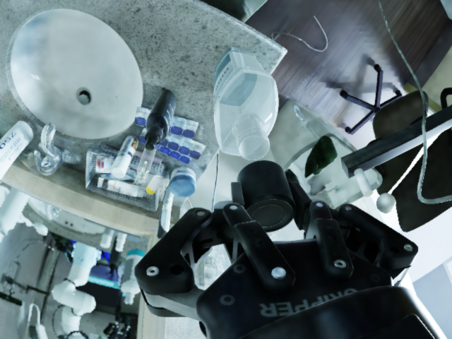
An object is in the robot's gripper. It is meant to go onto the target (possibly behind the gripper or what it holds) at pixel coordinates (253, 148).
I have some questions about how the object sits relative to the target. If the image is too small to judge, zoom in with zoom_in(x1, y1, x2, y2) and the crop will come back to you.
zoom_in(160, 80, 340, 260)
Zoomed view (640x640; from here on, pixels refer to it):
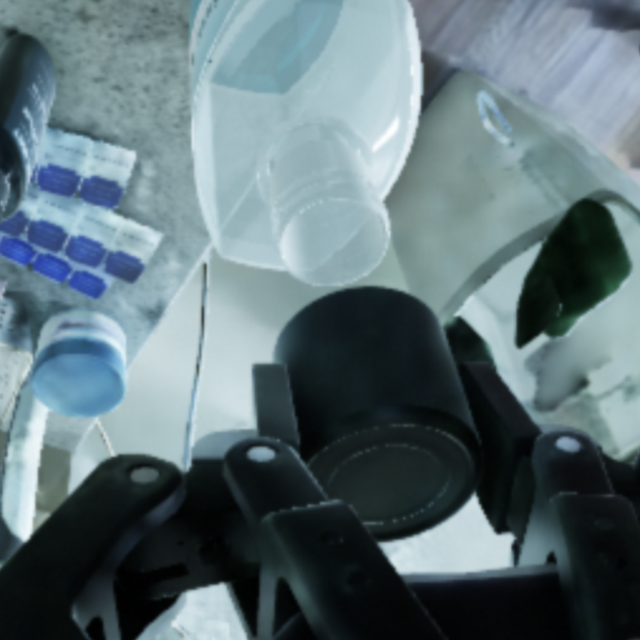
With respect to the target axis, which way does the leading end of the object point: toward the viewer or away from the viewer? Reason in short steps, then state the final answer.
Leading end at [359, 355]
30 mm back along its center line: [378, 448]
If it were straight, that would be at [382, 456]
The difference has a component of 8.2 px toward the viewer
At about 2.76 px/mm, that's 8.2 / 2.76 = 3.0 mm
Its tail end leans asin(3.0 / 30) = 6° that way, so its leading end points away from the viewer
Final answer: Away
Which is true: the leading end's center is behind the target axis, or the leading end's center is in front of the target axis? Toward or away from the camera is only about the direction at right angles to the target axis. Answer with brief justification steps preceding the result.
Leading end at [359, 355], target at [333, 243]
Gap along the axis ≈ 57.6 mm
Pushed straight on, it lands at [324, 215]
Its miss has a component of 29.3 px toward the viewer
Scale that way ≈ 2.67 px/mm
Offset = 29.3 / 2.67 = 11.0 mm
Final answer: In front
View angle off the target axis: 38°
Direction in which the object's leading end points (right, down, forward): [-0.01, -0.61, 0.79]
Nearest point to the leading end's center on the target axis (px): [368, 384]
